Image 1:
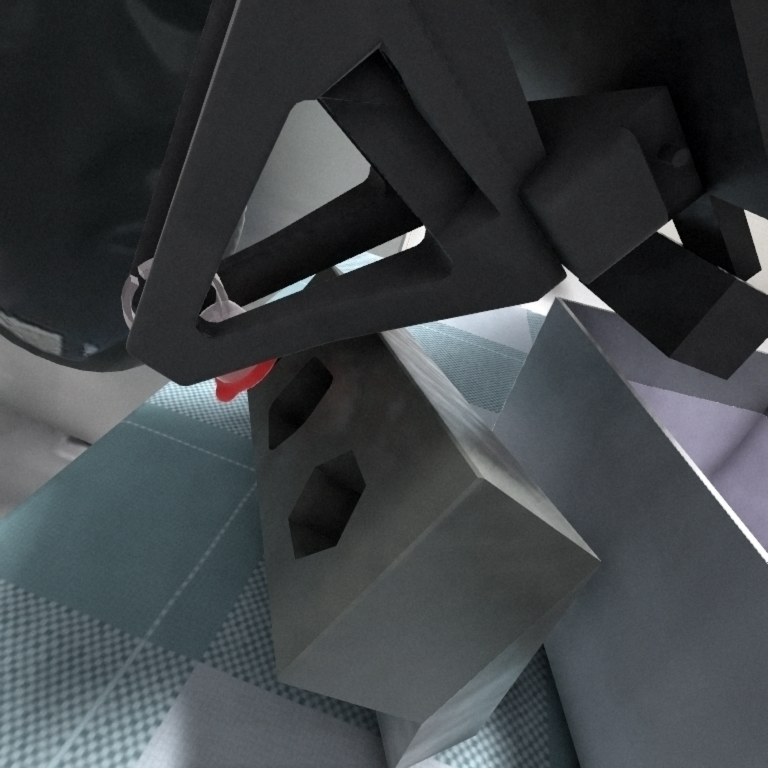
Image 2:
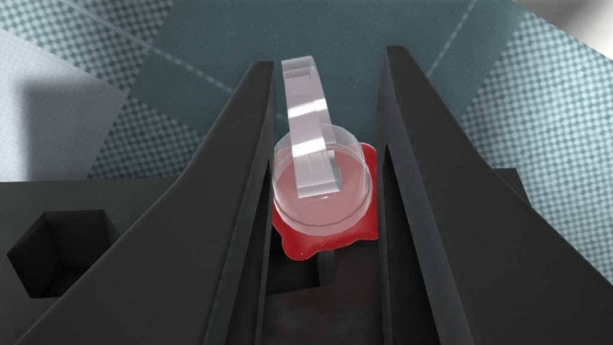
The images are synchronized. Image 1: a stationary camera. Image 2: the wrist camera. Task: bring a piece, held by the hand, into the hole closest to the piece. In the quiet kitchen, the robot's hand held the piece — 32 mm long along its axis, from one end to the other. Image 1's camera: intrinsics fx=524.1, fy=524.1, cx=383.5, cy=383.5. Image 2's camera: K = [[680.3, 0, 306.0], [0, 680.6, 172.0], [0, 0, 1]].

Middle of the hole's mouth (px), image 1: (296, 400)
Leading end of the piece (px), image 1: (252, 357)
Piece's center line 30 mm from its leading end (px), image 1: (143, 280)
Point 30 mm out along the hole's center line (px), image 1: (183, 327)
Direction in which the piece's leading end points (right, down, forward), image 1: [0.53, 0.47, 0.71]
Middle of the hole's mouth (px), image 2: (276, 242)
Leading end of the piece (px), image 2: (326, 201)
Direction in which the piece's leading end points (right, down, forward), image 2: [0.14, 0.53, 0.84]
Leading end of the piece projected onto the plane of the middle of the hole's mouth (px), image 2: (318, 241)
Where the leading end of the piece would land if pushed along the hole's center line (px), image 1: (293, 384)

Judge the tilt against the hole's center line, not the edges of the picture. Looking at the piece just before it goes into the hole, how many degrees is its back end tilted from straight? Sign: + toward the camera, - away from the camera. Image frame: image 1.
+16°

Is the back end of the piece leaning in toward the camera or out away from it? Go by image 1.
toward

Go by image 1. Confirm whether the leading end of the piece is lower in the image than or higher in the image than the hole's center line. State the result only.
Higher

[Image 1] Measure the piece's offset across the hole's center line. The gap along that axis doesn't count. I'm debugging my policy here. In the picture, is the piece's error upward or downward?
Upward

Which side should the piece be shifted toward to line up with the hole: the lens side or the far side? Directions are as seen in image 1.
the lens side

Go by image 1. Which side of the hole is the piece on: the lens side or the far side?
the far side

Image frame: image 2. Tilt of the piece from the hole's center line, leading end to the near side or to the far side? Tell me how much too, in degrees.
Far side, 10°

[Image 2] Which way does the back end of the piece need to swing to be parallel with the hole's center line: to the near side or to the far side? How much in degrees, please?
Far side, 10°
